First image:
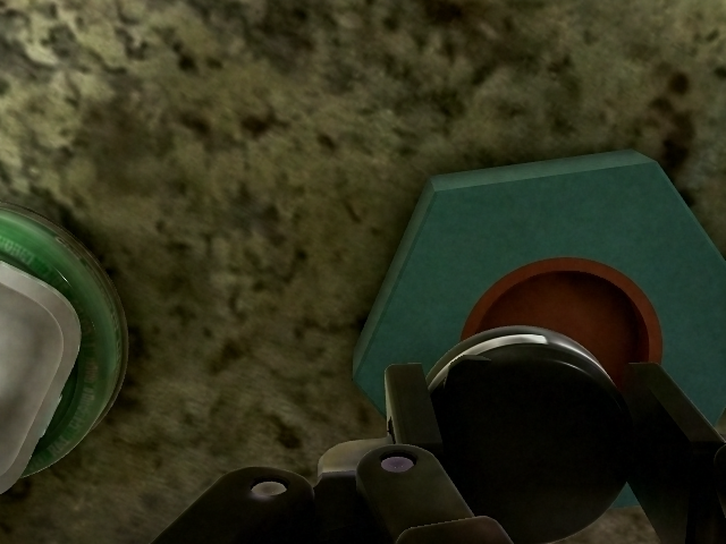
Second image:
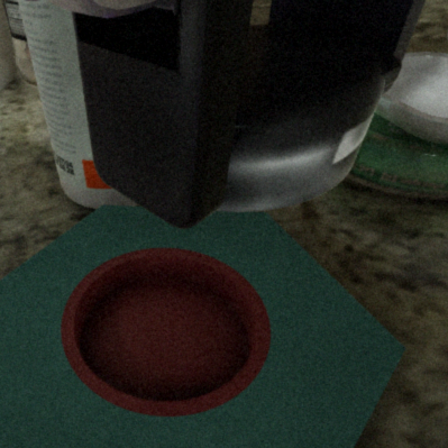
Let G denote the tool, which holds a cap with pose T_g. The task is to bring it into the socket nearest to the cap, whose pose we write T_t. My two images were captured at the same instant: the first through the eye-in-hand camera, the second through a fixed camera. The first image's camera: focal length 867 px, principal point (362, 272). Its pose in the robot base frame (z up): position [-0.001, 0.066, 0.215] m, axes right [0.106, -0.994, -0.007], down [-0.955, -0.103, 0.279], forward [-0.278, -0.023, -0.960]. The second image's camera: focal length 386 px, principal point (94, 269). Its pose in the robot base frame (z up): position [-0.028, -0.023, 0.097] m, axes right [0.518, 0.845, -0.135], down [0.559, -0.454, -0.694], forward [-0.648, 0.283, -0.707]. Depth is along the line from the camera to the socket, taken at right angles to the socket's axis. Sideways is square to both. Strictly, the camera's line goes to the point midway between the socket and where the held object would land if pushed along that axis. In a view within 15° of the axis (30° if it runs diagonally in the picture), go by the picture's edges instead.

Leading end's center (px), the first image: (514, 420)
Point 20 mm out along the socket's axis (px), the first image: (579, 389)
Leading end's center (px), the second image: (229, 145)
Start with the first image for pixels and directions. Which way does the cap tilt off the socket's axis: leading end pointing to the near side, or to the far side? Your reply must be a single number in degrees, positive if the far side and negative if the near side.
+1
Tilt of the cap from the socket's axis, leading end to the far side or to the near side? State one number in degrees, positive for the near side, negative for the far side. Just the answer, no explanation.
-1
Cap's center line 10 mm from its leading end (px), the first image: (523, 443)
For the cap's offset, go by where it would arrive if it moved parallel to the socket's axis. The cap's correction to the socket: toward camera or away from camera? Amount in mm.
Away from camera, 8.5 mm.
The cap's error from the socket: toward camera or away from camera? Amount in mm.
Toward camera, 8.5 mm.
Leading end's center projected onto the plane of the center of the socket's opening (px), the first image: (489, 350)
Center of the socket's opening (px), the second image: (160, 316)
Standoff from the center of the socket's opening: 37.8 mm
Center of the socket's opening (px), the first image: (560, 355)
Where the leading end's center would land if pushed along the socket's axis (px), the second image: (212, 282)
